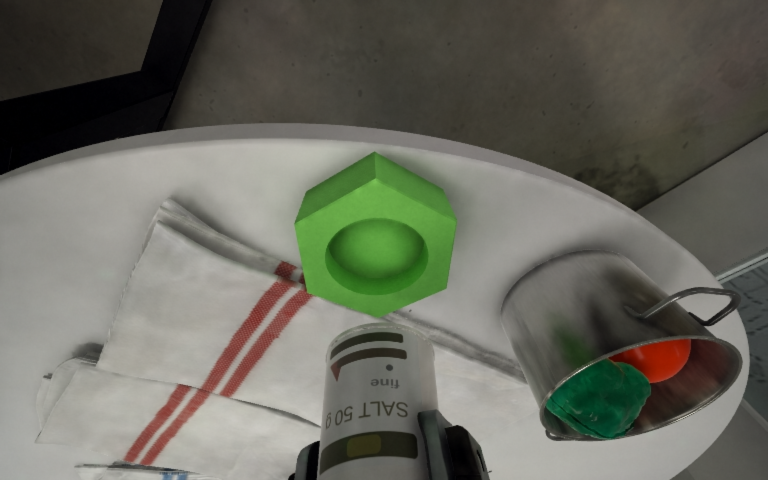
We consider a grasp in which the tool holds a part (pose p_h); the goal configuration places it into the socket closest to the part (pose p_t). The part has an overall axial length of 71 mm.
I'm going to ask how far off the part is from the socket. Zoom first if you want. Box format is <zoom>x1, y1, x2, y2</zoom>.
<zoom>220, 90, 610, 480</zoom>
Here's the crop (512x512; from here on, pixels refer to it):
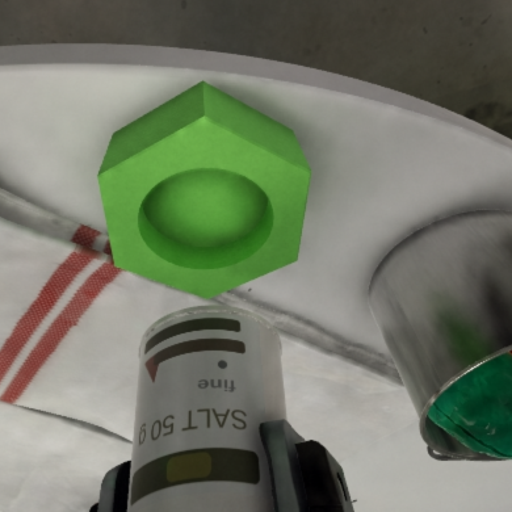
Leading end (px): [210, 349]
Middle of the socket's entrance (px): [206, 223]
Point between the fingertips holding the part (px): [209, 447]
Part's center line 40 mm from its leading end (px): [214, 491]
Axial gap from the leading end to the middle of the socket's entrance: 0.0321 m
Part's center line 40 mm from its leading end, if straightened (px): [215, 491]
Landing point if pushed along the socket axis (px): [207, 277]

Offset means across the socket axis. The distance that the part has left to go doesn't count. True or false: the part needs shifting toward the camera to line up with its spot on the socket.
True

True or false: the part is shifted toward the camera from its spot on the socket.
False

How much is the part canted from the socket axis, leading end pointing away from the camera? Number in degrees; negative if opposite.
0.2
